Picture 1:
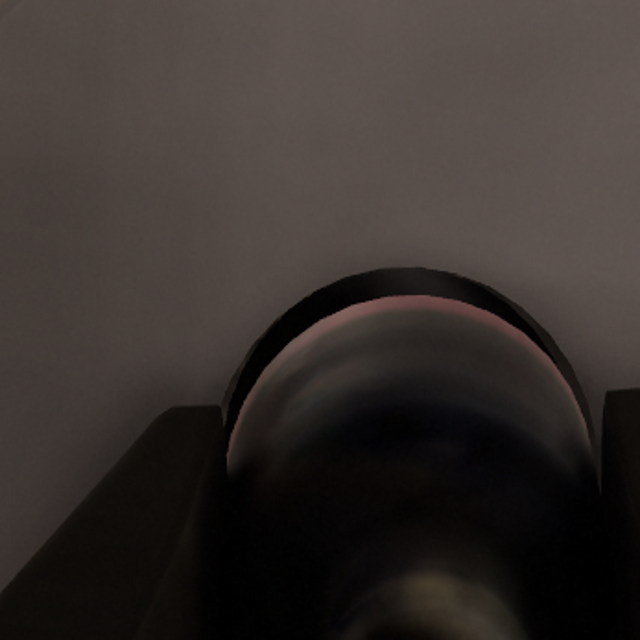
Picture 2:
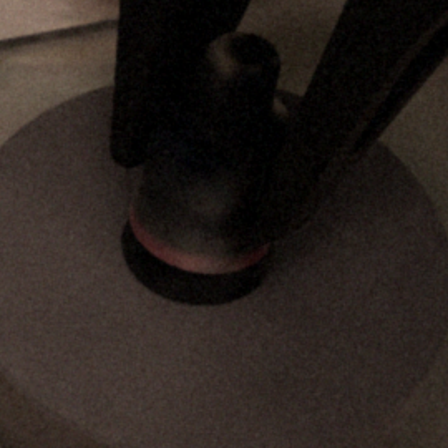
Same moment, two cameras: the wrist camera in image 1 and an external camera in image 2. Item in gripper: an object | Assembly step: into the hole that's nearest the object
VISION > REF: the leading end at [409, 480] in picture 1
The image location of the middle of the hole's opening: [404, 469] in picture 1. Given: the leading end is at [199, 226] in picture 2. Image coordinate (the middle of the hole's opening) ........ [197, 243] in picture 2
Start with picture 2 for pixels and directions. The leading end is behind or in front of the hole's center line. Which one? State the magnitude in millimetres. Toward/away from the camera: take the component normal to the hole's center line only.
0.4 mm behind
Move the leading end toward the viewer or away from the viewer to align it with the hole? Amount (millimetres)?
0.4 mm toward
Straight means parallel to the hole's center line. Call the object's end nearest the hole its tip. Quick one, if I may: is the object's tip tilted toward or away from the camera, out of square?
Toward
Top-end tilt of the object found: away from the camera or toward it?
The top end is tilted 10° away from the camera.
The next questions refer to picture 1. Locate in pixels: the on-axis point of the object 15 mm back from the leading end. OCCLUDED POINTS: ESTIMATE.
[416, 572]
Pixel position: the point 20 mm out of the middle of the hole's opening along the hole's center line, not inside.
[411, 507]
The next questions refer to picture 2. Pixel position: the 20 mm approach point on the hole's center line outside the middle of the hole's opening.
[210, 153]
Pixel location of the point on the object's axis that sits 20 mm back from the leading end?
[227, 118]
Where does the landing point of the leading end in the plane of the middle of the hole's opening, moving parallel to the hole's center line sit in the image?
[197, 242]
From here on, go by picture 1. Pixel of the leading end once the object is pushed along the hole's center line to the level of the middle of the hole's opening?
[408, 474]
